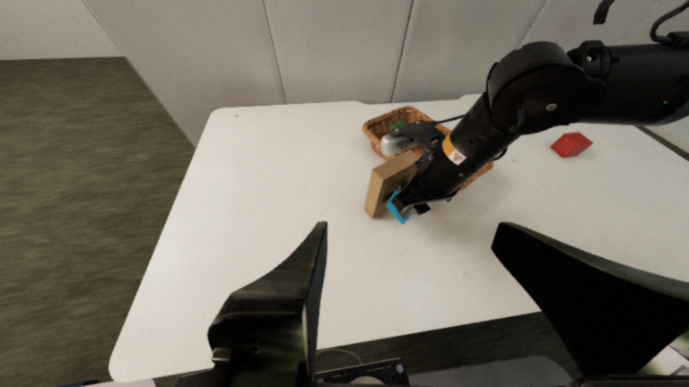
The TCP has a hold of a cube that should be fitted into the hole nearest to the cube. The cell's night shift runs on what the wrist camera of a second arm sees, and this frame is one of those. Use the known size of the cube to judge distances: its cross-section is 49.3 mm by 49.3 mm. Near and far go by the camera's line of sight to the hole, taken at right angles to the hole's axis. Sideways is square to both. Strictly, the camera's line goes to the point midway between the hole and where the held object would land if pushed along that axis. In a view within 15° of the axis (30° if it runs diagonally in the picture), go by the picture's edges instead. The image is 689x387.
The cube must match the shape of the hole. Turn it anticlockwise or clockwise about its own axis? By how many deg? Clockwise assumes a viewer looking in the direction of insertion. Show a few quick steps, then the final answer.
Across its leading end, its midline runs from (393, 201) to (404, 185)
Matched to the hole, that would run from (395, 200) to (402, 186)
So it's rolled about 13° clockwise
Answer: Anticlockwise, 13 degrees

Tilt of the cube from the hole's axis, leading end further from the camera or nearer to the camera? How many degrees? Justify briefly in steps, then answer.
If it were straight, the cube would be seen about 72° from end-on
It's seen about 73° from end-on
Its tail end leans 73 - 72 = 1° further from the camera, so its leading end points nearer to the camera
Answer: Nearer, 1 degree

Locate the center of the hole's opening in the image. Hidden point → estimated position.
(394, 189)

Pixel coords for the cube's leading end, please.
(398, 194)

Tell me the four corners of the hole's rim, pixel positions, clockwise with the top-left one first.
(387, 187), (408, 175), (401, 191), (382, 203)

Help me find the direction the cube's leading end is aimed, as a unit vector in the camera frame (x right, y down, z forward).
[-0.56, -0.70, 0.45]

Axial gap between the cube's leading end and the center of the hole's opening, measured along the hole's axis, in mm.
13.5 mm

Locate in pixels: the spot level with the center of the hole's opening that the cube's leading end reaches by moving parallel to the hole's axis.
(394, 189)
